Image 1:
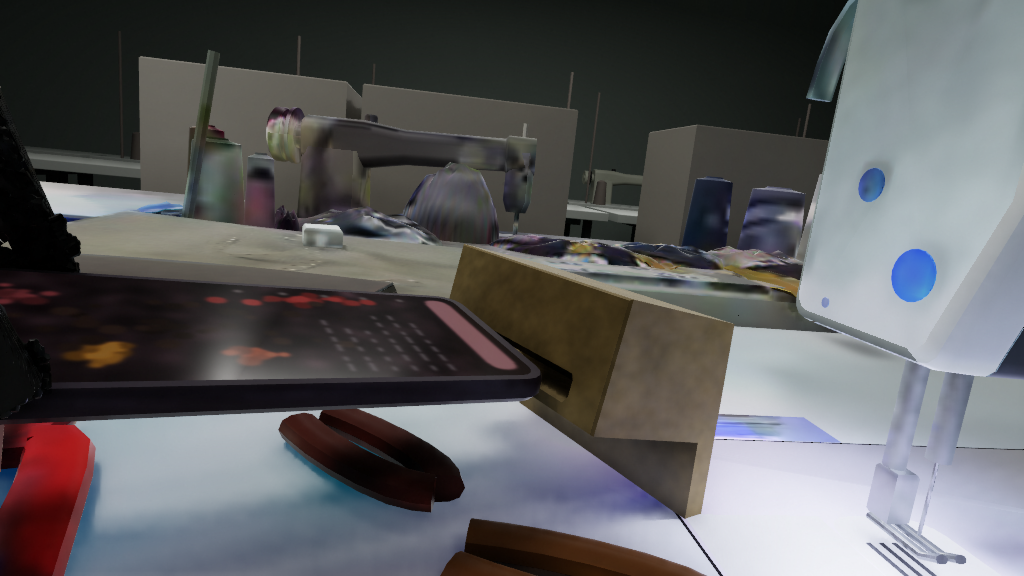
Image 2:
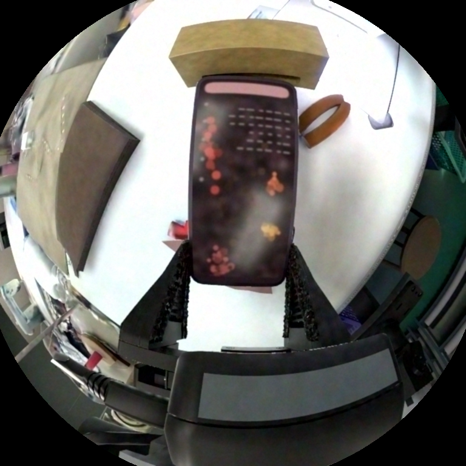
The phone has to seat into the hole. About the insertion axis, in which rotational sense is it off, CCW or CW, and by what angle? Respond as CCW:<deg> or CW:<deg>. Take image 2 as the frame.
CW:7
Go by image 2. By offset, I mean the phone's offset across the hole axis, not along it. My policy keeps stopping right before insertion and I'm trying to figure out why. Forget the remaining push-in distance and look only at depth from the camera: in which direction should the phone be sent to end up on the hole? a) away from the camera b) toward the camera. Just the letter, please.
a
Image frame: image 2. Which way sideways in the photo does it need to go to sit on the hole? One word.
right
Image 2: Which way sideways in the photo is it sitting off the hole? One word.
left
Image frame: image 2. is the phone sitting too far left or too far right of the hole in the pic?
too far left
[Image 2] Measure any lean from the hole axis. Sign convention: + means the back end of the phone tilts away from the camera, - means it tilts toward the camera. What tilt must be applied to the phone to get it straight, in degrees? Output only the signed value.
-7
